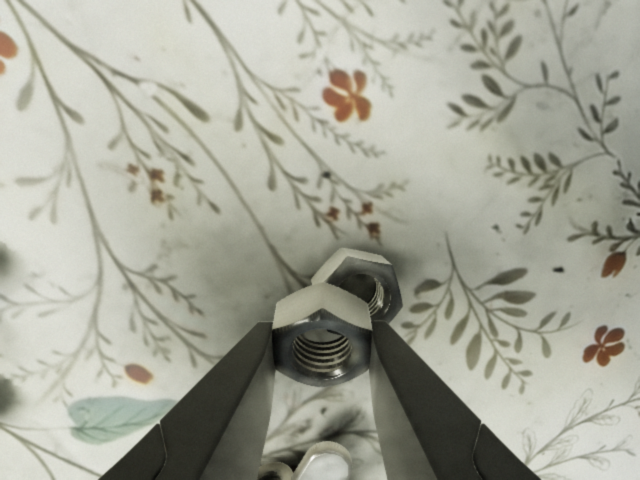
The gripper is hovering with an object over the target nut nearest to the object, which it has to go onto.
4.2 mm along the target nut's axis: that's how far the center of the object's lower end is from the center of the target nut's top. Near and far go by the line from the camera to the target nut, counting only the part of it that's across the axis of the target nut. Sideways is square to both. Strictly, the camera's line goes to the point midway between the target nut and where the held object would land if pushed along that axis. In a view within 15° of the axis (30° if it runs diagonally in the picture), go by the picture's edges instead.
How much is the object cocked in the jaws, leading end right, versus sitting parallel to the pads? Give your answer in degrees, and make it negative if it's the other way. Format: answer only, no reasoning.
0
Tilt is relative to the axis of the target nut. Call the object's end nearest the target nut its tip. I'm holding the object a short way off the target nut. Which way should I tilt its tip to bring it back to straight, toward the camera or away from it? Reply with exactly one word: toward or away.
away
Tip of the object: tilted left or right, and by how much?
Right by 14°
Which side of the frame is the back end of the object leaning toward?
Left
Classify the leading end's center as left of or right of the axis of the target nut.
left
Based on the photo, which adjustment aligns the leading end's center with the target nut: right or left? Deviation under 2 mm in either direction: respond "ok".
right
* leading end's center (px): (322, 319)
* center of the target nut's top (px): (360, 300)
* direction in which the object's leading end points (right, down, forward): [0.01, -0.49, 0.87]
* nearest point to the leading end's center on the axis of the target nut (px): (364, 306)
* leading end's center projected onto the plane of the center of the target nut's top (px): (319, 312)
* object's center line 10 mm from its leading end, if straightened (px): (327, 338)
